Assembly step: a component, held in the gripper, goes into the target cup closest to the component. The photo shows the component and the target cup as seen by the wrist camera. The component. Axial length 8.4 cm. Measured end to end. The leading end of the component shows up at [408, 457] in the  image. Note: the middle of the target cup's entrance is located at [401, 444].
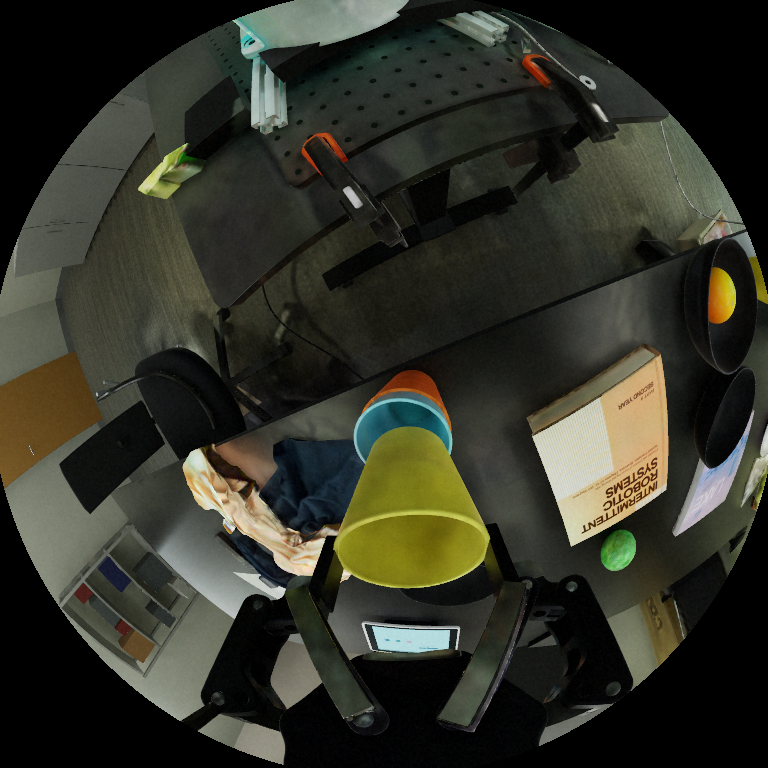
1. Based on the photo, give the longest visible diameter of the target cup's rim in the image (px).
93

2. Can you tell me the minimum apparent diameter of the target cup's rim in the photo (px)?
77

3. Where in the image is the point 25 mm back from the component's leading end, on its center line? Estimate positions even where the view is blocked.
[409, 481]

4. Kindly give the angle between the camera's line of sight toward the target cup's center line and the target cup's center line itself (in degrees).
34

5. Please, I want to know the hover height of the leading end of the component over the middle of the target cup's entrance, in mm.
17

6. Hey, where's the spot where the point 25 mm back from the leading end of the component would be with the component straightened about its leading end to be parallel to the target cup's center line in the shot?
[404, 479]

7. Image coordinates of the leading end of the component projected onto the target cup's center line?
[399, 457]

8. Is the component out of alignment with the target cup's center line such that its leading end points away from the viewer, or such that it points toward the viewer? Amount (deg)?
1° toward

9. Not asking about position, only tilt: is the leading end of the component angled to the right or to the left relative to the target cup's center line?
Left

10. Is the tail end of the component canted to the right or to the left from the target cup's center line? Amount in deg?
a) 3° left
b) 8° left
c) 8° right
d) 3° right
c

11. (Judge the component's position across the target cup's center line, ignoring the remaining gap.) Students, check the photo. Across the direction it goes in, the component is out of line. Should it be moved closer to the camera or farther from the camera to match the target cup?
Farther

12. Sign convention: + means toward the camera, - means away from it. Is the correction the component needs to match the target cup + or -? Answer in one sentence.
The correction is -.

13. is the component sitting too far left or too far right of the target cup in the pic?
too far right

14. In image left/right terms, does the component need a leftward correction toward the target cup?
Yes
